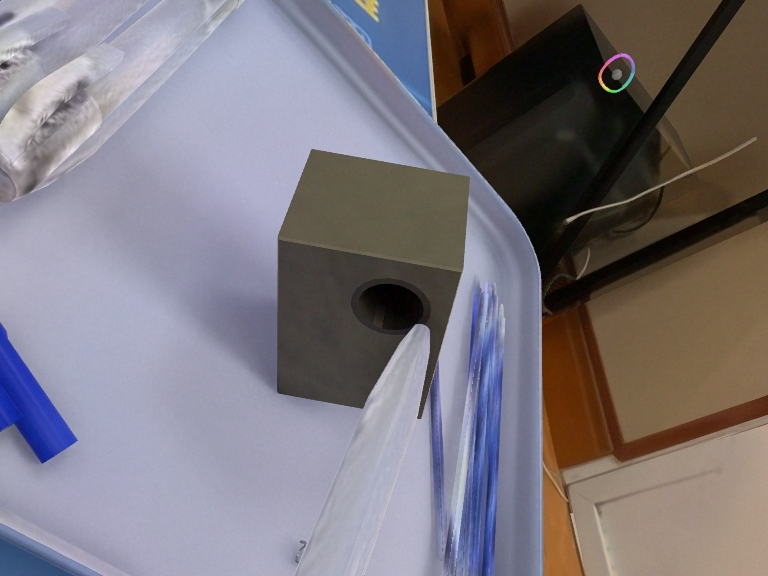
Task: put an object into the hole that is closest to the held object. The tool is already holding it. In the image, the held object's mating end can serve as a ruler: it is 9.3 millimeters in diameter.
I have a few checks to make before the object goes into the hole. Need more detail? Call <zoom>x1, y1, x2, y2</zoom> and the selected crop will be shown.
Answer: <zoom>290, 230, 540, 480</zoom>
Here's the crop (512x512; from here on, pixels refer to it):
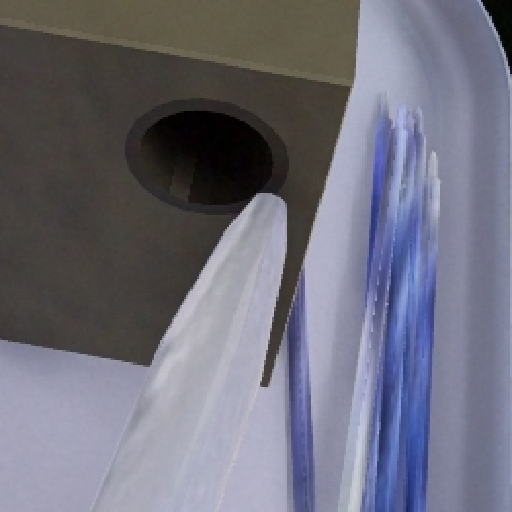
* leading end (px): [270, 203]
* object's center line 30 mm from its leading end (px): [163, 486]
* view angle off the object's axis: 55.0°

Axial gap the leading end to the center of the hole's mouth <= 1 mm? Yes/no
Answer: yes
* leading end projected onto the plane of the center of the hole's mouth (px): [270, 197]
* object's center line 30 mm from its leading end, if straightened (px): [234, 483]

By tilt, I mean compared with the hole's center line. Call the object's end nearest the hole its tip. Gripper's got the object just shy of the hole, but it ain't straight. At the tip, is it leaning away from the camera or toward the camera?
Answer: Toward

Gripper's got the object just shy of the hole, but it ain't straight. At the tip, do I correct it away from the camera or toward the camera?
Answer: Away

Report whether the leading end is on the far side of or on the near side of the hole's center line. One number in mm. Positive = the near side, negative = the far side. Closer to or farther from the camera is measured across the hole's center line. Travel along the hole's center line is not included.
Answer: -3.9

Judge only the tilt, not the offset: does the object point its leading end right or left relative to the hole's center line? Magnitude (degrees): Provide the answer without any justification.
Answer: right, 10.7°

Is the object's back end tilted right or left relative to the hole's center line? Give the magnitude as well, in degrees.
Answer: left, 10.7°
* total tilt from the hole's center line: 12.6°
